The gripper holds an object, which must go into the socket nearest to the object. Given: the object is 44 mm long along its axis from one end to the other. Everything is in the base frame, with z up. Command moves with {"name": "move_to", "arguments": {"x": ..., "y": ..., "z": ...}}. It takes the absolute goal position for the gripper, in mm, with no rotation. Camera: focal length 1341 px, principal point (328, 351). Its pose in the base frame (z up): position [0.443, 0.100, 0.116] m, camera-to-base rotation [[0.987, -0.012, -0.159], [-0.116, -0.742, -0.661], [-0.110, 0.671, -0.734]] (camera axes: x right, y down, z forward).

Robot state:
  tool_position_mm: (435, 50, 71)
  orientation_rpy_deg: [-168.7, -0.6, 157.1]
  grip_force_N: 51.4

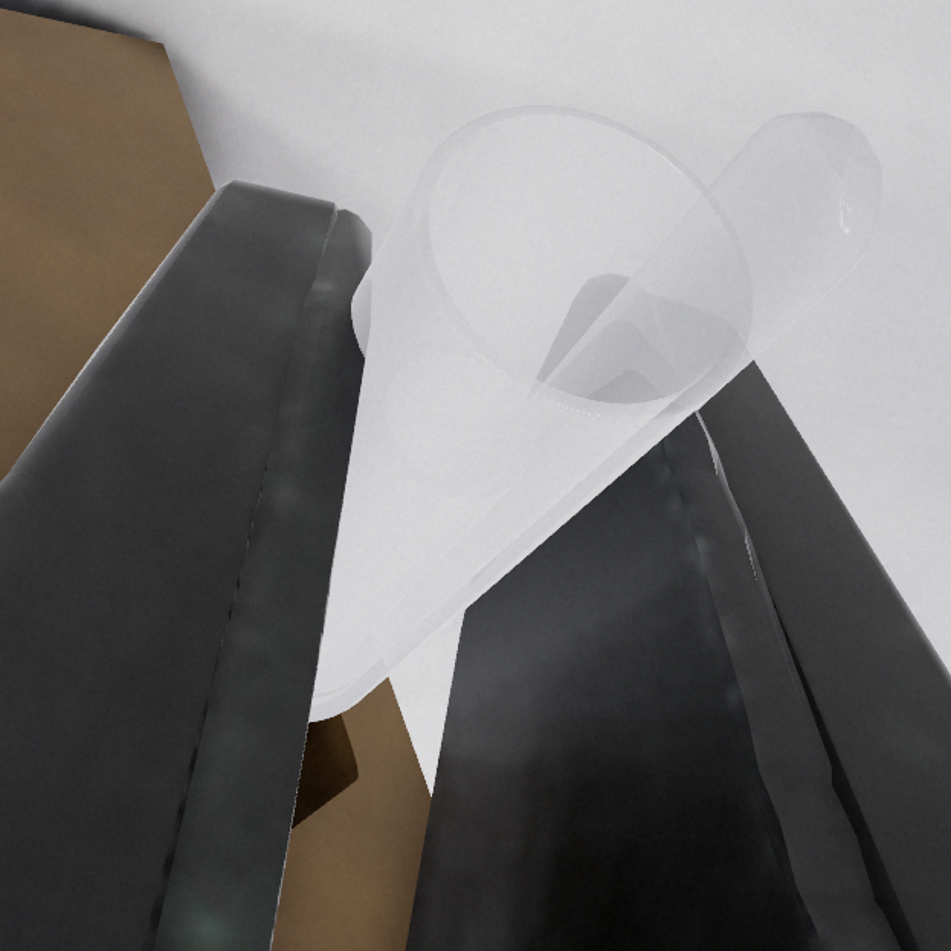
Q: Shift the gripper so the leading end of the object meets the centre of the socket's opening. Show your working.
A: Now at (435, 50, 71)
Move by (-7, -13, 1)
x: 435 - 7 = 428
y: 50 - 13 = 37
z: 71 + 1 = 72
Answer: {"name": "move_to", "arguments": {"x": 428, "y": 37, "z": 72}}
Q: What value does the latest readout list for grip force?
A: 51.4 N
